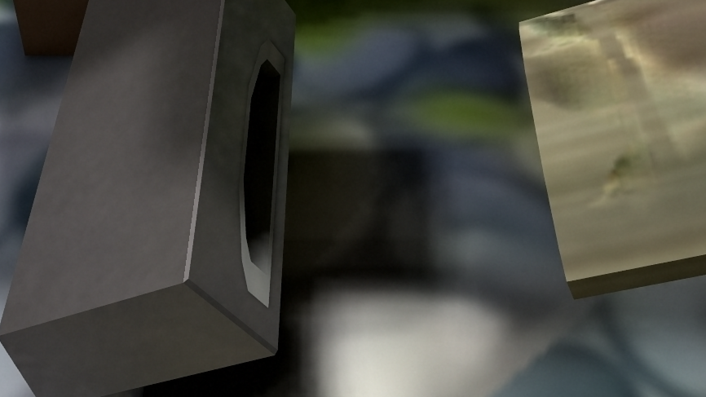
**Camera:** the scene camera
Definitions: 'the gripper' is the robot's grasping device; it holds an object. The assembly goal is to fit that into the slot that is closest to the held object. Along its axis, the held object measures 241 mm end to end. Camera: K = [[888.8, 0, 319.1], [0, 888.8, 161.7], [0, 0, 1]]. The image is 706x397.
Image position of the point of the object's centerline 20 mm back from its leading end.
[692, 101]

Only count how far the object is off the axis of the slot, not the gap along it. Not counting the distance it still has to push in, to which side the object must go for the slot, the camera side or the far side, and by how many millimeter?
To the far side, 20 mm.

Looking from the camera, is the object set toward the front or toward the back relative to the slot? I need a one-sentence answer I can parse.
It is set toward the front.

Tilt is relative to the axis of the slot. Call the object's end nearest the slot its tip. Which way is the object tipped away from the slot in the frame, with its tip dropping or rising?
rising

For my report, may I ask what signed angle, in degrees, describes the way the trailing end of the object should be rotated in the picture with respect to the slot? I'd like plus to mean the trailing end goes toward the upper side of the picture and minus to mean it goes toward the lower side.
+4°

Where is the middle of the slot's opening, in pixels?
[261, 152]

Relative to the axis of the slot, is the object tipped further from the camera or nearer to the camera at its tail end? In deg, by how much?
further, 4°

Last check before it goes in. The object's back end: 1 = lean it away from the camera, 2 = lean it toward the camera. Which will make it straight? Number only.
2

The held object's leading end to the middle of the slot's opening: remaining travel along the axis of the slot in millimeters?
51 mm

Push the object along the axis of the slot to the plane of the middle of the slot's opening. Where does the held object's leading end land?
[229, 233]

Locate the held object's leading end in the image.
[540, 138]

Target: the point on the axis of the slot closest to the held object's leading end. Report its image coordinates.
[535, 57]

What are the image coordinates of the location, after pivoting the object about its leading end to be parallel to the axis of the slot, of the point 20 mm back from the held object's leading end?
[690, 92]
